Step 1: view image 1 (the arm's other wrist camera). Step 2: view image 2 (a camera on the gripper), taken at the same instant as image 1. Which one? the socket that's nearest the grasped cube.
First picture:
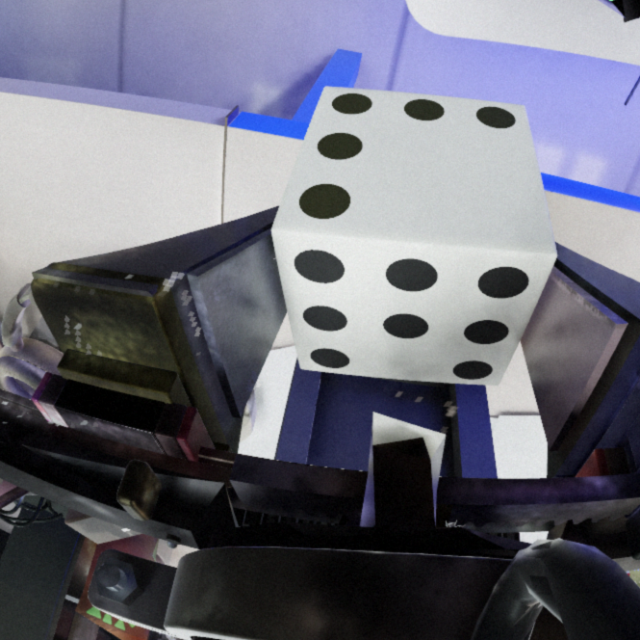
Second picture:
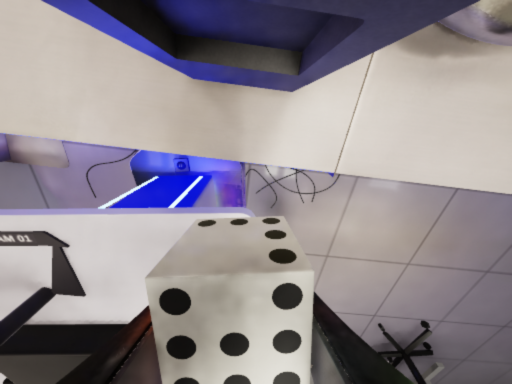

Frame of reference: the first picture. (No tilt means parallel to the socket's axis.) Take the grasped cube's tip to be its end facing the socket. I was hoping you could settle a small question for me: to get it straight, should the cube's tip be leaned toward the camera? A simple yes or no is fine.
Yes

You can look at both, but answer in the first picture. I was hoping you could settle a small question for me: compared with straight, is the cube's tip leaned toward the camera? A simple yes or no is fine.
No

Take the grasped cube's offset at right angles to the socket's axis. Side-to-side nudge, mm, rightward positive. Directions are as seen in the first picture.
6.3 mm

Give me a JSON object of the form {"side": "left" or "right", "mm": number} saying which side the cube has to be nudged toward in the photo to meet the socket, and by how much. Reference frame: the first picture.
{"side": "right", "mm": 6.3}

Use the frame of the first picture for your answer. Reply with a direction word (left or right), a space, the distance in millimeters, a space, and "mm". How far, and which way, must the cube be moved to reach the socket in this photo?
right 6.3 mm

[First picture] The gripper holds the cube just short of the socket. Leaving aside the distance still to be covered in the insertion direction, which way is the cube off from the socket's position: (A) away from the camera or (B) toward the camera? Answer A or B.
B

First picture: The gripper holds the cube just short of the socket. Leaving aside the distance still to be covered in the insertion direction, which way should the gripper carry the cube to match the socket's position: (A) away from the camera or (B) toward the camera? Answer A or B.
A

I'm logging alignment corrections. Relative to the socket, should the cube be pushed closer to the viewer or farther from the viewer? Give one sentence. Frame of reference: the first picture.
It should be pushed farther from the viewer.

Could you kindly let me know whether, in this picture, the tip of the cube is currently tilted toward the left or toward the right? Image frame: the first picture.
The tip is tilted toward the right.

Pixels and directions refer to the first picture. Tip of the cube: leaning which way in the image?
Right

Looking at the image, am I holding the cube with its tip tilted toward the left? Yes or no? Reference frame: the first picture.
No
